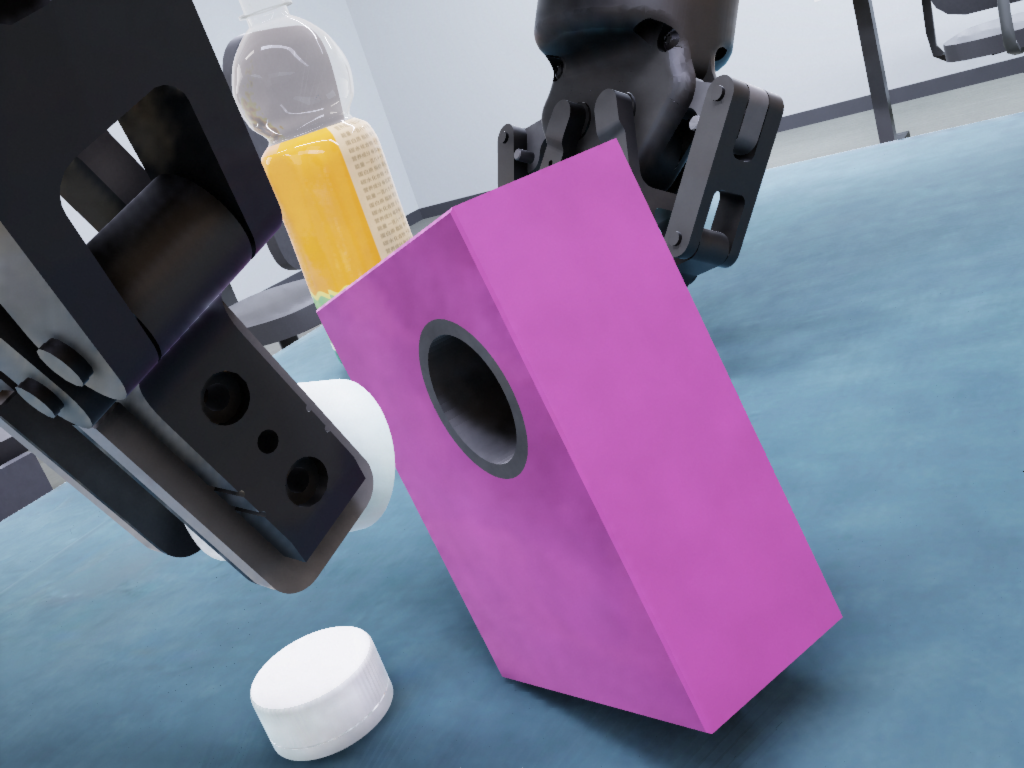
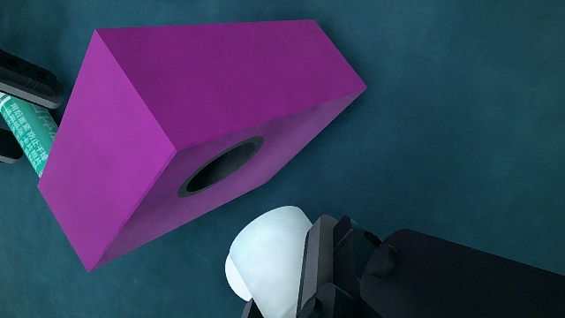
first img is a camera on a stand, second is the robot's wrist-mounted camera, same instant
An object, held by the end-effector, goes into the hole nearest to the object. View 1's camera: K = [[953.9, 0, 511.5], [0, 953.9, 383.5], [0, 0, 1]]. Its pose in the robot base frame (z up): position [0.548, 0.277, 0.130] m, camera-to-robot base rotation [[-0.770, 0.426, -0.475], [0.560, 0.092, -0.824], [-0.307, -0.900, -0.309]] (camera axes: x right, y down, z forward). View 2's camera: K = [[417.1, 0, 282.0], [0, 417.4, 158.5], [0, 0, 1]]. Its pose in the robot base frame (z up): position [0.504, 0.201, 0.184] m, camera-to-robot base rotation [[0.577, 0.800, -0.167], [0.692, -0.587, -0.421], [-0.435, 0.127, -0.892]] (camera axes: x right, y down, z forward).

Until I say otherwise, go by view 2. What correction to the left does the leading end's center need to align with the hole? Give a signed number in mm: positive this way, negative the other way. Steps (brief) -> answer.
Leading end at [267, 235], hole at [222, 167]
Gap along the axis ≈ 25.4 mm
Pushed straight in, it lands at [220, 166]
Its miss has a component of 1.2 px to the left
Scale that way ≈ 3.27 px/mm
Offset = 1.2 / 3.27 = 0.4 mm
Answer: -0.4
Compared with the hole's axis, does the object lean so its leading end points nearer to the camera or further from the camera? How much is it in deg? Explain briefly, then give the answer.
If it were straight, the object would be seen about 88° from end-on
It's seen about 63° from end-on
Its rear end leans 88 - 63 = 25° nearer to the camera, so its leading end points further from the camera
Answer: 25 deg further
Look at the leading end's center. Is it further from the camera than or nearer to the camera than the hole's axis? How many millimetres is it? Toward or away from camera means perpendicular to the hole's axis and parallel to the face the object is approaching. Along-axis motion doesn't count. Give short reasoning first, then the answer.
View 2: leading end at [267, 235], hole at [222, 167]
View 1: leading end at [347, 454], hole at [470, 400]
Let g be the gap along the axis, d the offset away from view 2's camera, and s the offset to the right in view 2
s ≈ -0.4 mm
In view 2 it looks 24.1 mm out along the axis: 0.97 g + 0.23 d = 24.1
In view 1 it looks -2.0 mm across the axis (down is positive): 0.6 d + 0.8 s = -2.0
Solving: g = 25.5 mm, d = -2.8 mm
Answer: 2.8 mm nearer
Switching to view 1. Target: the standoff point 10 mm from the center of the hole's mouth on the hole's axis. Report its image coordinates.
[425, 425]
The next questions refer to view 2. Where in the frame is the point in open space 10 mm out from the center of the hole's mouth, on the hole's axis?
[240, 193]
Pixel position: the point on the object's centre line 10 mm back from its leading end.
[285, 262]
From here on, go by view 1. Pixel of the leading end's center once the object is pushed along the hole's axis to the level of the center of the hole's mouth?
[469, 388]
